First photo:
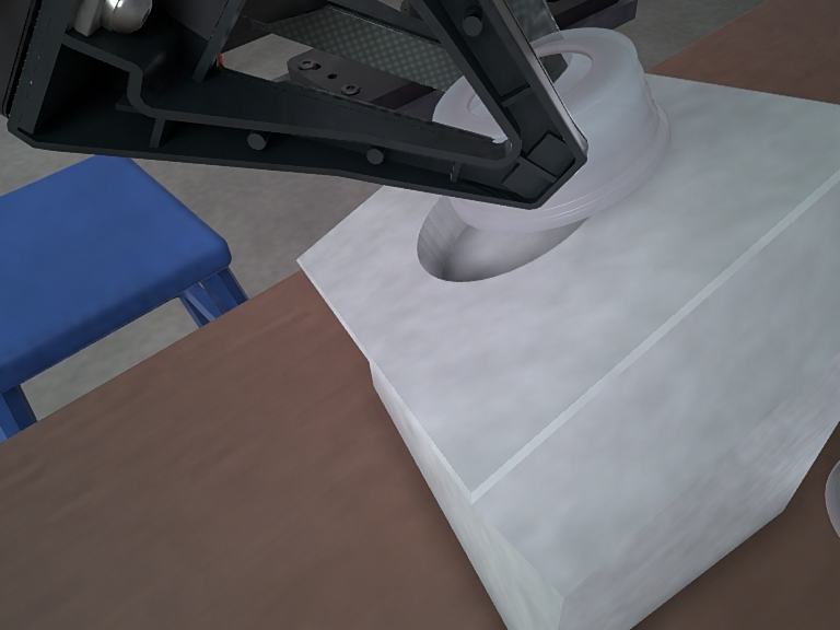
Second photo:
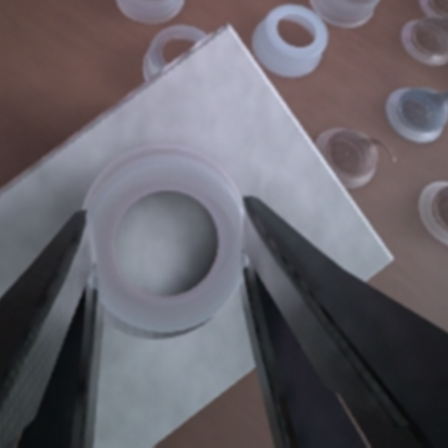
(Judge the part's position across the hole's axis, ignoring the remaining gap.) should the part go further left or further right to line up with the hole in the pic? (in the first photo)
further left
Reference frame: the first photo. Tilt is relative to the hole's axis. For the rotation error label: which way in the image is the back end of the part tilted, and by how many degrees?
Right, 8°
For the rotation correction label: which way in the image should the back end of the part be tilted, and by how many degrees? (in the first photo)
Left, 8°
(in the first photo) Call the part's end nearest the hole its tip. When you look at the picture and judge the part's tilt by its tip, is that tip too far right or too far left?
The tip is too far left.
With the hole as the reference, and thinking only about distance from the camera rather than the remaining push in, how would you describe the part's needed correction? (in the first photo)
Further from the camera
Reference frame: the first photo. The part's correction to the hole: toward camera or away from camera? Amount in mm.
Away from camera, 5 mm.
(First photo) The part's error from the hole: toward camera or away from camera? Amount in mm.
Toward camera, 5 mm.
